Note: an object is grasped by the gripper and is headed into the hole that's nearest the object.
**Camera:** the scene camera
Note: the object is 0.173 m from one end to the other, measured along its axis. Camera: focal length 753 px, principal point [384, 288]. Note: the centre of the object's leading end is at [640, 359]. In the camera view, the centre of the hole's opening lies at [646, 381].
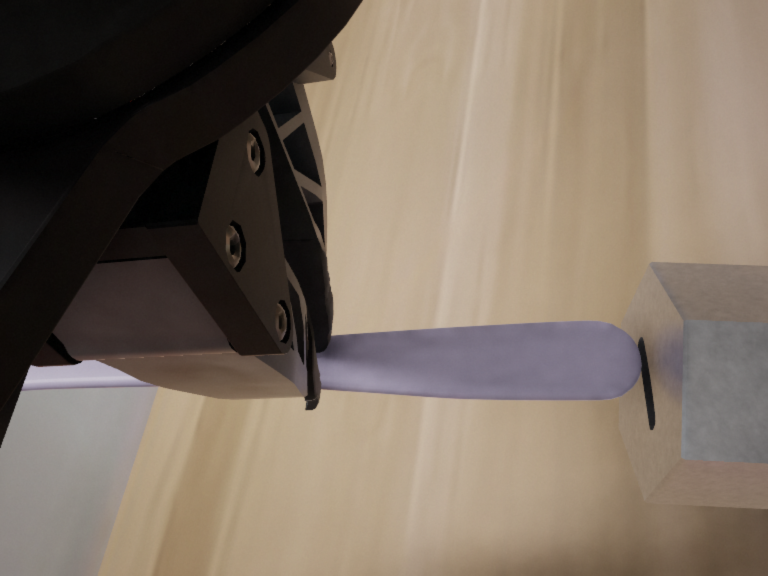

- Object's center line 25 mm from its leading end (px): [525, 358]
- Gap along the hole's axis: 2 mm
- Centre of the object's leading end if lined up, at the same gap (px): [638, 380]
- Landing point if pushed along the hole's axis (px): [648, 360]
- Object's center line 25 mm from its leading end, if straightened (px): [526, 355]

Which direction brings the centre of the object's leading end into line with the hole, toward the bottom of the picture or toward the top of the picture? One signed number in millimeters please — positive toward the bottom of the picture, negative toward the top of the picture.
+5

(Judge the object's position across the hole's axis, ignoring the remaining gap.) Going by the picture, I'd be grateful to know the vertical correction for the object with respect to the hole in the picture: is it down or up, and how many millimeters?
Down, 5 mm

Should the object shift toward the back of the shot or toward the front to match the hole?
Toward the back

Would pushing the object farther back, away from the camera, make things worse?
No

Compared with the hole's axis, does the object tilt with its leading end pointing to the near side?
Yes

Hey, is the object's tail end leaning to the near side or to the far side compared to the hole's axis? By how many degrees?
Far side, 4°

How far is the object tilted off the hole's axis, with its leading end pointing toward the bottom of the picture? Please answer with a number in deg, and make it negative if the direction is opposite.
-2

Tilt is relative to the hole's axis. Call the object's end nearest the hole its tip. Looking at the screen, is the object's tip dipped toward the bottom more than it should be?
No
